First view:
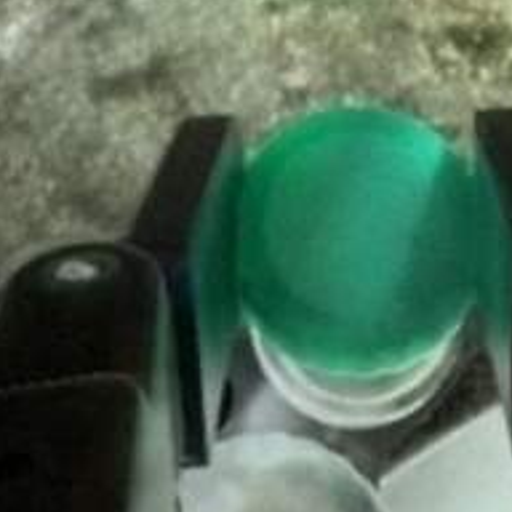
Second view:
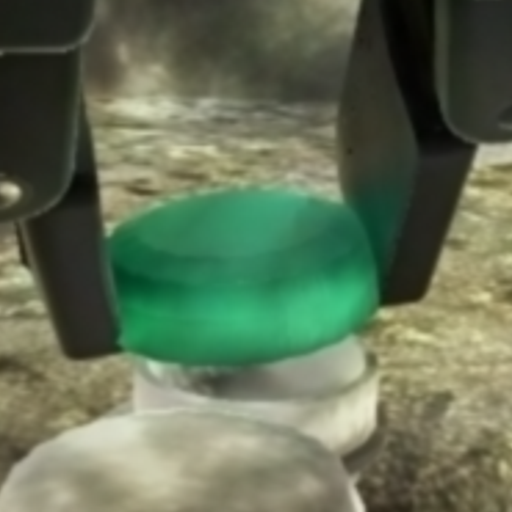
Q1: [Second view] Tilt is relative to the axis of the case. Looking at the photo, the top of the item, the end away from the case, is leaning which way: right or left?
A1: left

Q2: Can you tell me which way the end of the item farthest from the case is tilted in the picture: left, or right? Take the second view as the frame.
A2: Left

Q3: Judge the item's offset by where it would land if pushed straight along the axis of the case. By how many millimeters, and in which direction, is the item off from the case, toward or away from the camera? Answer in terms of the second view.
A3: 5.5 mm away from the camera

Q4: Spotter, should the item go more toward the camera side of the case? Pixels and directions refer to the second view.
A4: Yes

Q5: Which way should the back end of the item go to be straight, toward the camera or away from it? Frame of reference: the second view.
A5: Away from the camera, by 4°.

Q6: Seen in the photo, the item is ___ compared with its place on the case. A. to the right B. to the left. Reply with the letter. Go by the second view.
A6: B

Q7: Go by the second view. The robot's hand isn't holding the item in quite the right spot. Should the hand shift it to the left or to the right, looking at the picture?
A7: It should shift it to the right.

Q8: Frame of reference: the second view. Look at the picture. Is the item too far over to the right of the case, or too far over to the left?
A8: left
